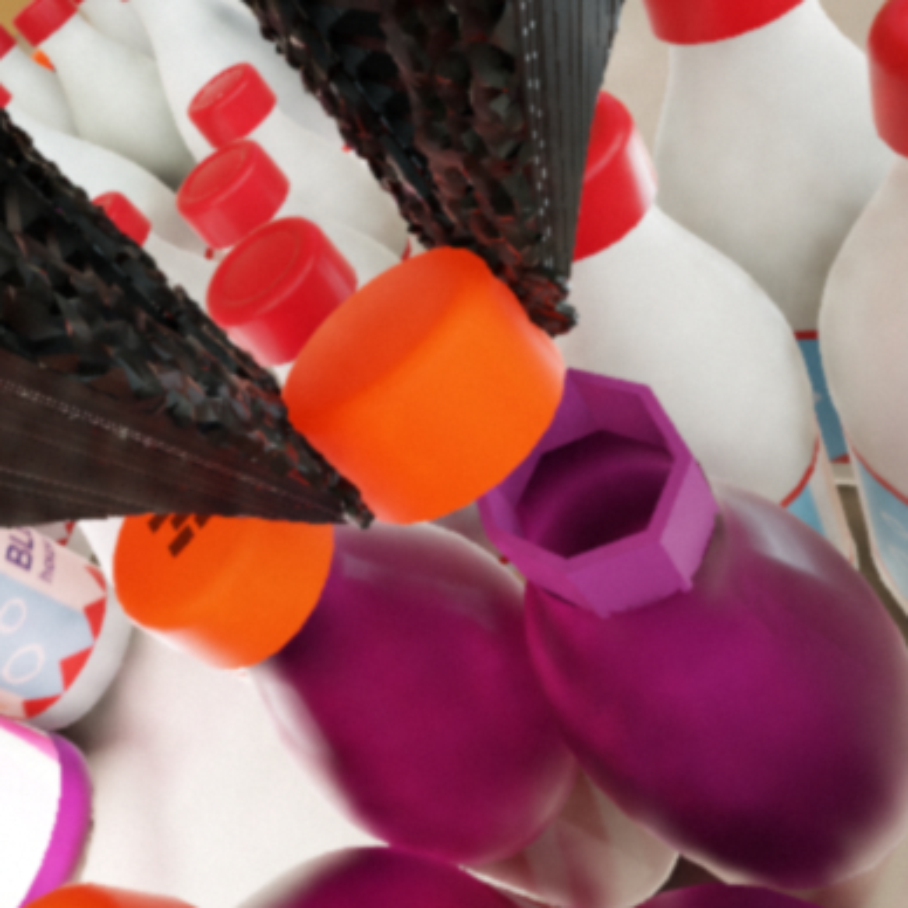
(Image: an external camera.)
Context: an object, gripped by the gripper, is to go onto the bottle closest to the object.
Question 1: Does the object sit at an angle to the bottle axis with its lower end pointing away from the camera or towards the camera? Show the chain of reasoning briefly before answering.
If it were straight, the object would be seen about 41° from end-on
It's seen about 59° from end-on
Its upper end leans 59 - 41 = 18° away from the camera, so its lower end points towards the camera
Final answer: Towards
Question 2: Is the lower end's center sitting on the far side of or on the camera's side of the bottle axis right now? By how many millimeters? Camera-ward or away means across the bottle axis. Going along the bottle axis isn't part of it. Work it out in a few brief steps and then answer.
Lower end at (450, 416), bottle at (568, 460)
Gap along the axis ≈ 6.2 mm
Pushed straight on, it lands at (471, 442)
Its miss has a component of 71.4 px away from the camera
Scale that way ≈ 7.41 px/mm
Offset = 71.4 / 7.41 = 9.6 mm
Final answer: 9.6 mm to the far side
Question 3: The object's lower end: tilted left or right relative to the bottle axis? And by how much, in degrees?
2 deg right
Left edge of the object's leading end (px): (353, 493)
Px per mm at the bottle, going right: 9.0
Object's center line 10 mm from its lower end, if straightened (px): (411, 370)
